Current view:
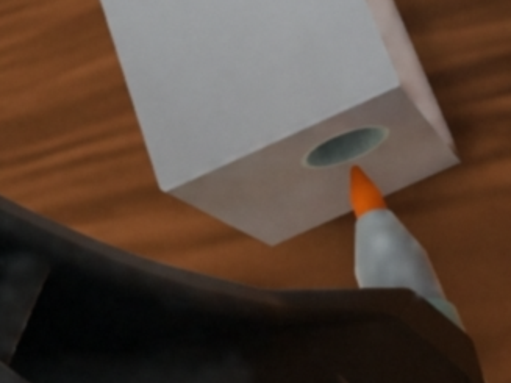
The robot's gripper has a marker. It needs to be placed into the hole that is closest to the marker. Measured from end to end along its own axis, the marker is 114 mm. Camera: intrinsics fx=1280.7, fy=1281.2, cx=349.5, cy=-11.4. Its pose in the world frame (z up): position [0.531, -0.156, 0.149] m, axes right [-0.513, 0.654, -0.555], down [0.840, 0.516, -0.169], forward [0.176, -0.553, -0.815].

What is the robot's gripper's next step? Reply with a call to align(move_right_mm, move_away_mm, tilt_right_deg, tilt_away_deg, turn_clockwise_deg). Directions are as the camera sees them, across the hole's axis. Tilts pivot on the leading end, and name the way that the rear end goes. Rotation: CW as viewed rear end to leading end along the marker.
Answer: align(-0.2, -1.5, 1, 14, 0)
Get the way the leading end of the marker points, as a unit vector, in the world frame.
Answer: [-0.34, -0.91, -0.22]
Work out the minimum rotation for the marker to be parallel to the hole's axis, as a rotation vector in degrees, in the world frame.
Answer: [-11, 6, -6]
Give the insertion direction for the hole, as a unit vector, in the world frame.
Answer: [-0.46, -0.89, 0.00]
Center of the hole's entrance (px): (345, 147)
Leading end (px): (353, 165)
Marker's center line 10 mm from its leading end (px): (375, 223)
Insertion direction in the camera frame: [-0.35, -0.84, 0.41]
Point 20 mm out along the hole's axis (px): (396, 278)
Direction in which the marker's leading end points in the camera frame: [-0.30, -0.72, 0.62]
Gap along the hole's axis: 2 mm
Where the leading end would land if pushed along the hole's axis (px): (347, 149)
